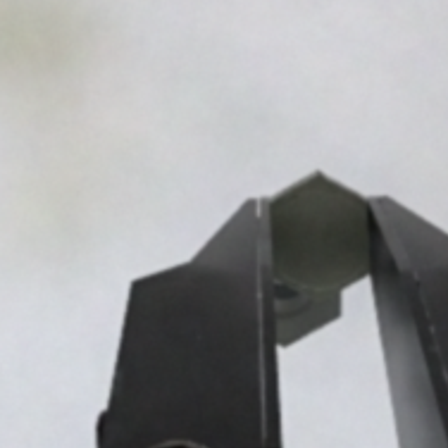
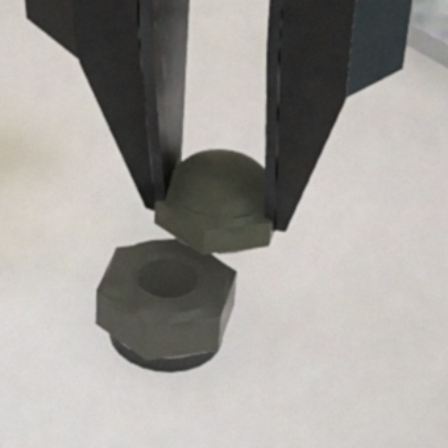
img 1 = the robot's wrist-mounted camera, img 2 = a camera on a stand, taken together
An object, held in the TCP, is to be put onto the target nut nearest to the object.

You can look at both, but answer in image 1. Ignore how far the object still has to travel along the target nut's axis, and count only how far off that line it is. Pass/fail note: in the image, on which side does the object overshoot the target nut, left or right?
Right
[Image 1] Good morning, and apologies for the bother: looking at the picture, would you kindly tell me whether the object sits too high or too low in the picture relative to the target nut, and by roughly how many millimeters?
Too high, by 7.4 mm
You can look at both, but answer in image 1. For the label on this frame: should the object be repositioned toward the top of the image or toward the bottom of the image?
Bottom
